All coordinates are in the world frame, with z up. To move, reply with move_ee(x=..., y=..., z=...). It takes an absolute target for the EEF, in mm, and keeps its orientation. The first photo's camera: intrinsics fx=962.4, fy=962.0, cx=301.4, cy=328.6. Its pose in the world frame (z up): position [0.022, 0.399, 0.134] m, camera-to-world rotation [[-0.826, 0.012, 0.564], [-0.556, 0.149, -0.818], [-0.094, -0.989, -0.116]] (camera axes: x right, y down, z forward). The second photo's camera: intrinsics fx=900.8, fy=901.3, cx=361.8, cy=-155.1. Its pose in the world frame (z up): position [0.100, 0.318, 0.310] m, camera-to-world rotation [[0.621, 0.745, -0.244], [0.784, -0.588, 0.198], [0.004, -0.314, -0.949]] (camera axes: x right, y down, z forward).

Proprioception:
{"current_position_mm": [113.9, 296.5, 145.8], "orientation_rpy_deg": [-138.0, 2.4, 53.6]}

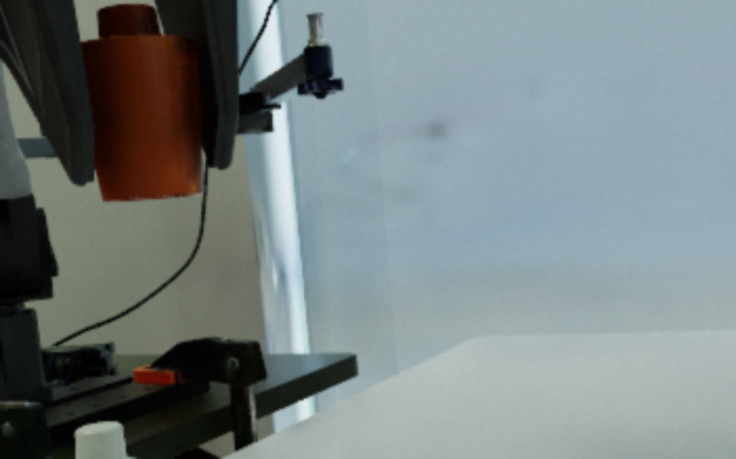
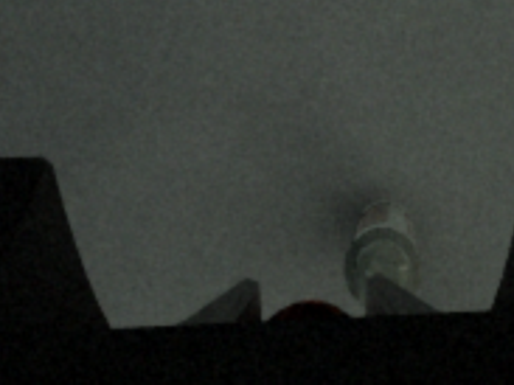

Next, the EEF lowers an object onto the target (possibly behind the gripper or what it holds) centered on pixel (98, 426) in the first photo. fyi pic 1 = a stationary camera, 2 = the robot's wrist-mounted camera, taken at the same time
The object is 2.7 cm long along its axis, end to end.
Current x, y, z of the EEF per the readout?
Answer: [113.9, 296.5, 145.8]

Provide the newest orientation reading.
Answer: [-138.0, 2.4, 53.6]
